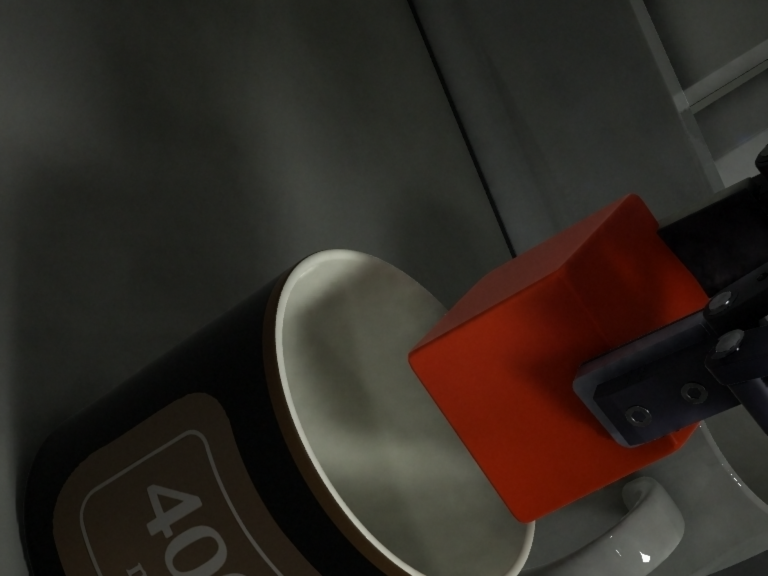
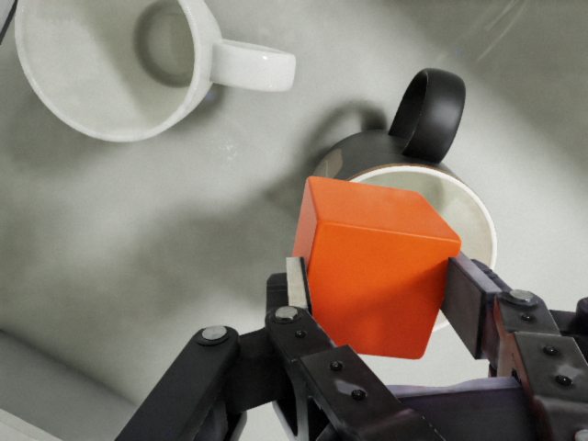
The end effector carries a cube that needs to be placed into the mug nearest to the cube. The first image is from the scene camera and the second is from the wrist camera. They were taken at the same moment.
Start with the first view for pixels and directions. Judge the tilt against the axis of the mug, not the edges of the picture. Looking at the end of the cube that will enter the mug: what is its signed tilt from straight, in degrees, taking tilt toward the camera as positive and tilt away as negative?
-5°
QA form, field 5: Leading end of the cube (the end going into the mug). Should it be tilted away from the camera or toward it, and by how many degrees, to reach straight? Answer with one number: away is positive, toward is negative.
-5°
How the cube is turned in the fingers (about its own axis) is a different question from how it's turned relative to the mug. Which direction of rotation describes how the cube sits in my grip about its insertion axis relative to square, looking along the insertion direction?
Clockwise
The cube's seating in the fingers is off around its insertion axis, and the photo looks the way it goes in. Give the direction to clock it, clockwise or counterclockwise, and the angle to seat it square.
counterclockwise, 13°
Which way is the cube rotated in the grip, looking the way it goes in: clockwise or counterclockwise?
clockwise
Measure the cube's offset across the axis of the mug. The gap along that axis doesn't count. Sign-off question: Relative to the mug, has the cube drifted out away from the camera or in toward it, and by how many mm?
Out away from the camera, 26.9 mm
